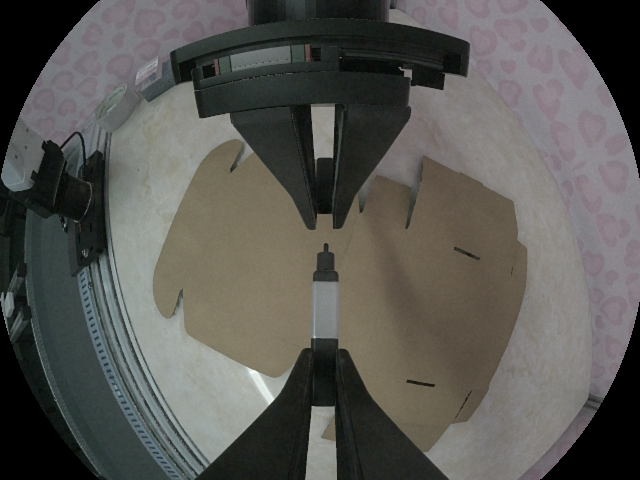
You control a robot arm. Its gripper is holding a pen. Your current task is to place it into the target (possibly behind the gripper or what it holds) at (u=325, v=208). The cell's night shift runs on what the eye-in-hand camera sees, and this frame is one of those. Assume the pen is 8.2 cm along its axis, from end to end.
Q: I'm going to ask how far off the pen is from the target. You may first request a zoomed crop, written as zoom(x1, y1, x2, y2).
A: zoom(230, 150, 410, 330)
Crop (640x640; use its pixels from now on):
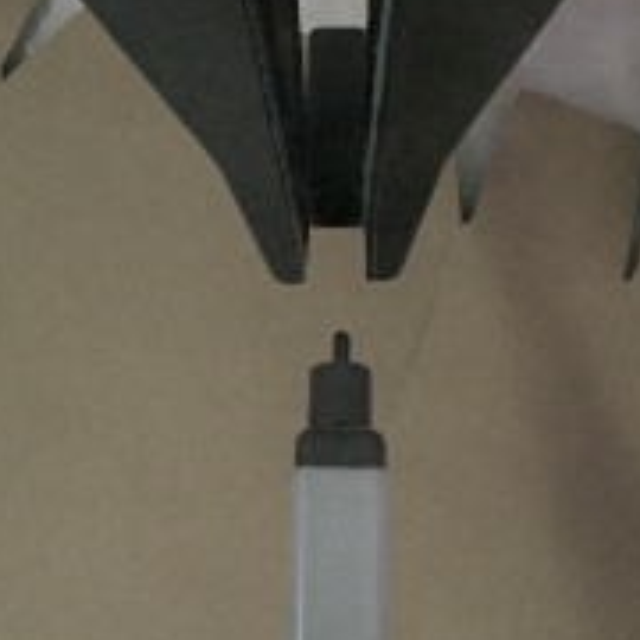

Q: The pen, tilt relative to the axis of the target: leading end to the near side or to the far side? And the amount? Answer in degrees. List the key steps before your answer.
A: If it were straight, the pen would be seen about 64° from end-on
It's seen about 65° from end-on
Its rear end leans 65 - 64 = 1° to the far side, so its leading end points to the near side
=> Near side, 1°

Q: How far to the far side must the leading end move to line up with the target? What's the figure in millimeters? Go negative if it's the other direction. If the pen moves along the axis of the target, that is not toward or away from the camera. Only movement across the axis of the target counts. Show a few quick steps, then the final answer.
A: Leading end at [341, 331], target at [337, 207]
Gap along the axis ≈ 27.6 mm
Pushed straight in, it lands at [342, 184]
Its miss has a component of 23.3 px to the near side
Scale that way ≈ 3.39 px/mm
Offset = 23.3 / 3.39 = 6.9 mm
=> 6.9

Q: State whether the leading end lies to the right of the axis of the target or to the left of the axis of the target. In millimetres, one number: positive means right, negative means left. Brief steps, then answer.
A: Leading end at [341, 331], target at [337, 207]
Gap along the axis ≈ 27.6 mm
Pushed straight in, it lands at [342, 184]
Its miss has a component of 4.7 px right
Scale that way ≈ 5.81 px/mm
Offset = 4.7 / 5.81 = 0.8 mm
=> 0.8
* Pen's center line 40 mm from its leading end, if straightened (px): [338, 599]
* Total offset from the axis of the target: 6.9 mm
